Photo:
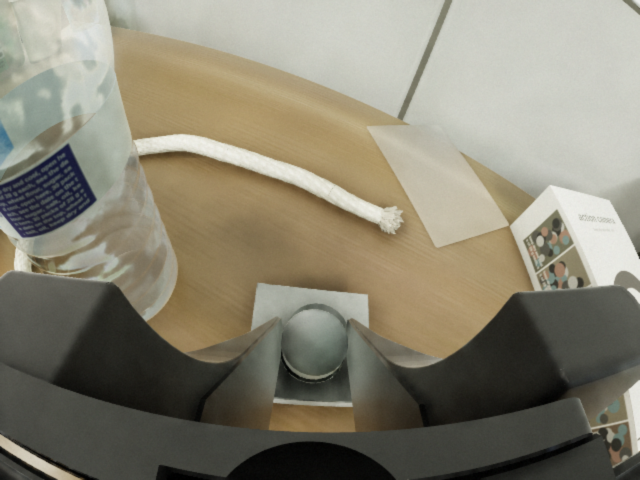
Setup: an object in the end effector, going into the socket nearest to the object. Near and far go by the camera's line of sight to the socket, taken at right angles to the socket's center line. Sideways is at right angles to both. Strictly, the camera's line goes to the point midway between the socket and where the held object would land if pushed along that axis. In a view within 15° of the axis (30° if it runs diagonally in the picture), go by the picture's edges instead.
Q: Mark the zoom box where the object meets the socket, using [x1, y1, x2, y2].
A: [220, 250, 380, 410]
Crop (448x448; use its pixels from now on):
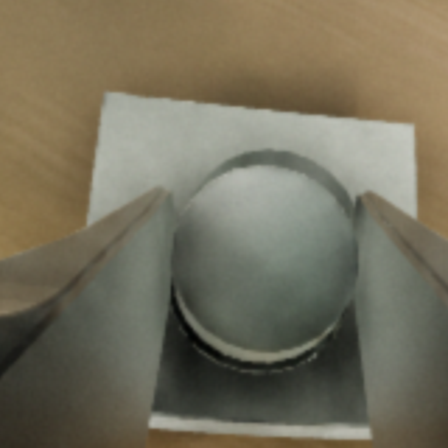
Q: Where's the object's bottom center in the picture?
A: x=259, y=279
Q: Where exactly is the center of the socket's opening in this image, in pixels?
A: x=274, y=237
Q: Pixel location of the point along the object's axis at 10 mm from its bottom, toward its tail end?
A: x=265, y=262
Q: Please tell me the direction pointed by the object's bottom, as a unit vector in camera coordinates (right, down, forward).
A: [-0.12, 0.57, 0.82]
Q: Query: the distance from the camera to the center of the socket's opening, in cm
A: 15.0 cm
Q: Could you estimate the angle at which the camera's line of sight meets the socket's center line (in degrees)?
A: 19.0
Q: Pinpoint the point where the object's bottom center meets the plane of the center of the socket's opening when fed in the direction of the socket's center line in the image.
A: x=257, y=282
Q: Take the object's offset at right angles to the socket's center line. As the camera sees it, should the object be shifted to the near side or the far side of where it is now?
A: the far side
